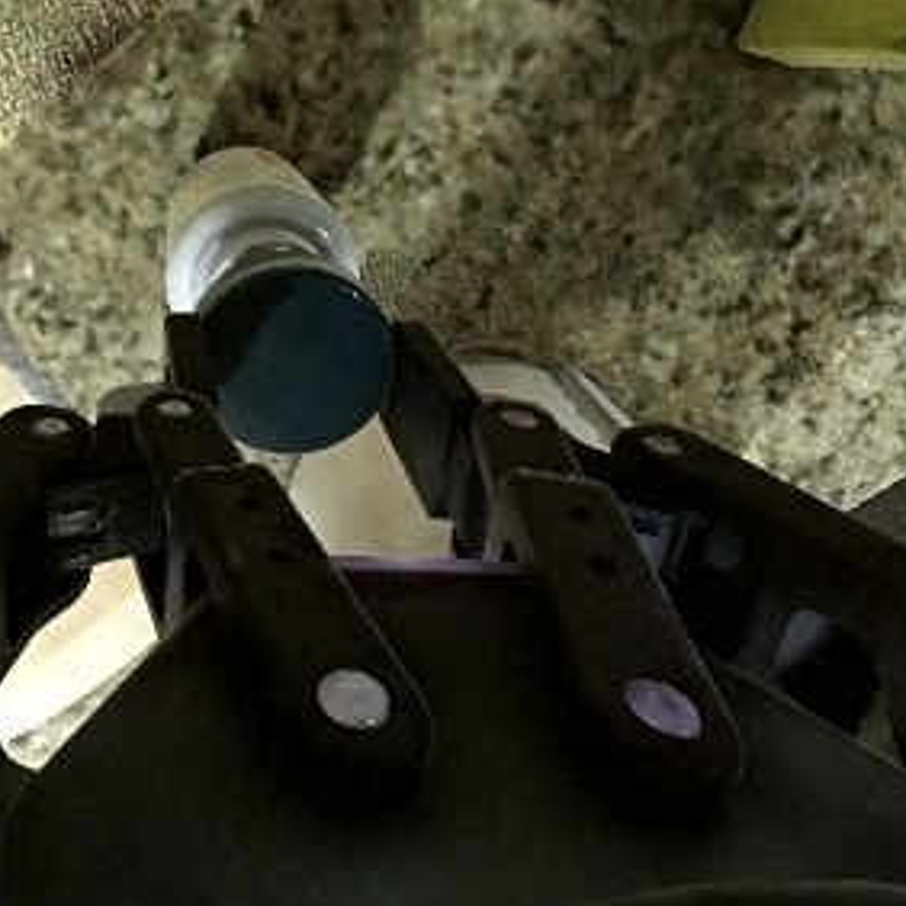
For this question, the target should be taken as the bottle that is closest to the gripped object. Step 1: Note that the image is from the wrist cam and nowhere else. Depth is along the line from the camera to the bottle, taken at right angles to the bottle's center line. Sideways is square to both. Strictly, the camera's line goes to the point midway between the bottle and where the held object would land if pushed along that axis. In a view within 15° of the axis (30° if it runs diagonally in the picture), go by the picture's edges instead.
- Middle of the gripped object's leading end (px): (283, 341)
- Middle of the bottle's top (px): (271, 307)
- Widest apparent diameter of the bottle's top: 137 px
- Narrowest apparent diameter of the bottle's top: 127 px
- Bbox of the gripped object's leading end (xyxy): [187, 249, 380, 425]
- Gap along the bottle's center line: 22.3 mm
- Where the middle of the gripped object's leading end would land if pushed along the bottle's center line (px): (272, 308)
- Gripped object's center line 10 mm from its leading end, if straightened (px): (289, 358)
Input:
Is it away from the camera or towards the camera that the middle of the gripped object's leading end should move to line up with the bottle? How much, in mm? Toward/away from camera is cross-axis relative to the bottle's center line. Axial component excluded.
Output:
Towards, 0.2 mm
